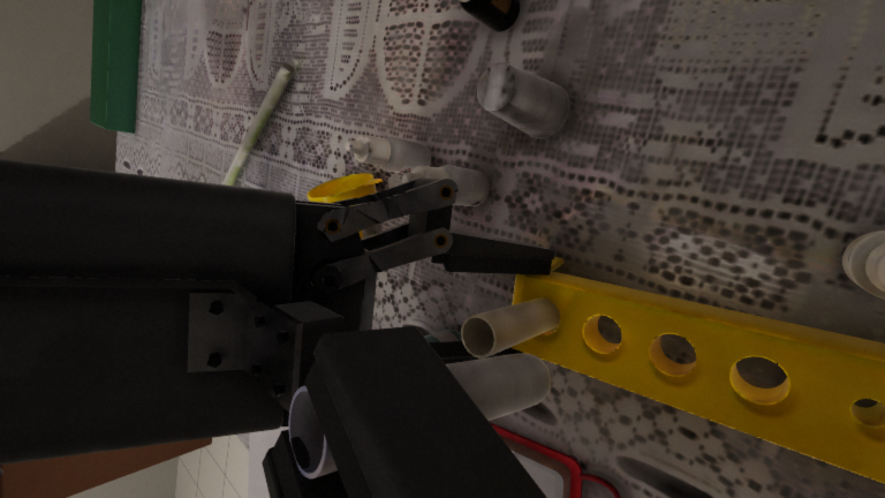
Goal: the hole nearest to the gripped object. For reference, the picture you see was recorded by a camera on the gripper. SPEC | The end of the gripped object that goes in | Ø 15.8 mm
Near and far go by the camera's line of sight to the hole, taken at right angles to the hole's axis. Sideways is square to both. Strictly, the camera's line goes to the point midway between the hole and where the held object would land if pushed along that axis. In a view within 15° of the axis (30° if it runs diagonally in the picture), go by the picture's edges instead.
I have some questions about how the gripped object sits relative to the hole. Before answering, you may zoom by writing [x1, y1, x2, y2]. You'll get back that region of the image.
[430, 230, 640, 440]
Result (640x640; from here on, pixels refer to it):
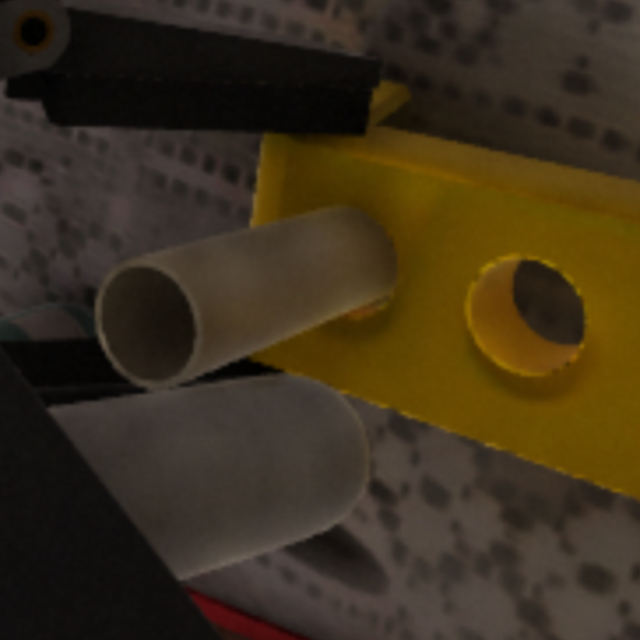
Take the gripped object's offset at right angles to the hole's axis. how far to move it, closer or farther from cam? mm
closer, 1.7 mm
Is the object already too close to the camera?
No
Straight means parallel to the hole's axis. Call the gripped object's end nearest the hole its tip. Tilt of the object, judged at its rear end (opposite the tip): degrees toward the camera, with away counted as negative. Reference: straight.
-4°
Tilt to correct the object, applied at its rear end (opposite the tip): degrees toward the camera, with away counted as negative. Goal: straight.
4°
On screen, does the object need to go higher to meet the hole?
Yes
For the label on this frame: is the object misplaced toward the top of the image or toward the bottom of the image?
Bottom
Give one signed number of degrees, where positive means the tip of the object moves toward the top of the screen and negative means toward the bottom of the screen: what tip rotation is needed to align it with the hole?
9
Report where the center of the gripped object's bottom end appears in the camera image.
(323, 446)
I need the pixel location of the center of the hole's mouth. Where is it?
(525, 315)
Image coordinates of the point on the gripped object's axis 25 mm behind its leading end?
(161, 484)
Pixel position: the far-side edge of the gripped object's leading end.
(279, 471)
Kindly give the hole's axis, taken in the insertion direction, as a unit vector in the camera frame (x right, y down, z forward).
[0.64, -0.03, 0.77]
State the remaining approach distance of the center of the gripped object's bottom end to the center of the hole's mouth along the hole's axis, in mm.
60.6 mm
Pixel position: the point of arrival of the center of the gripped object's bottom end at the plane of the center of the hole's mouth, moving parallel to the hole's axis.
(522, 331)
